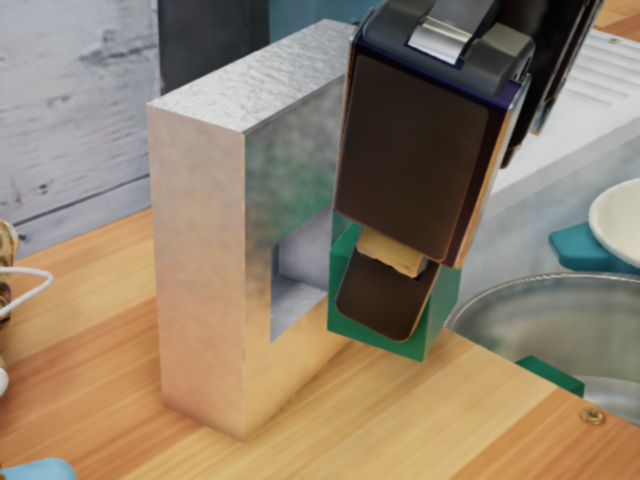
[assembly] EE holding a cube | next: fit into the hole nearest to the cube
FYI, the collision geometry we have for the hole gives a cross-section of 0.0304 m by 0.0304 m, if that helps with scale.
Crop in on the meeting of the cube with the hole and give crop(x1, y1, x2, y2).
crop(230, 50, 550, 370)
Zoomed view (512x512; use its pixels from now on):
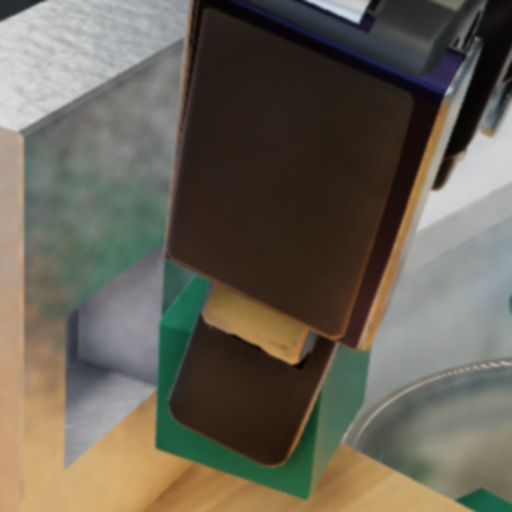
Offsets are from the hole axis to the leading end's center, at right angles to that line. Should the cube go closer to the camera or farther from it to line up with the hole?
Closer
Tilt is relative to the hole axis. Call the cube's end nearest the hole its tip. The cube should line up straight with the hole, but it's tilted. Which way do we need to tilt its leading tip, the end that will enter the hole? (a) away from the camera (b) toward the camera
a
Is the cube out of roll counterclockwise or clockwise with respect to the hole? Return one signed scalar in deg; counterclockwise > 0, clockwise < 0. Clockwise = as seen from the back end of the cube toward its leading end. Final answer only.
7
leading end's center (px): x=190, y=339
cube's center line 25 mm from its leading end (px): x=322, y=381
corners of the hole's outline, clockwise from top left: x=66, y=314, x=165, y=240, x=158, y=388, x=64, y=471
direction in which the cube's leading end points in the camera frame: [-0.90, -0.28, 0.33]
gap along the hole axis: 4.5 mm
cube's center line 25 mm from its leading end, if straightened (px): x=316, y=383
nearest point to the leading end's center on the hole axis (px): x=137, y=362
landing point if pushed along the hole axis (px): x=169, y=332
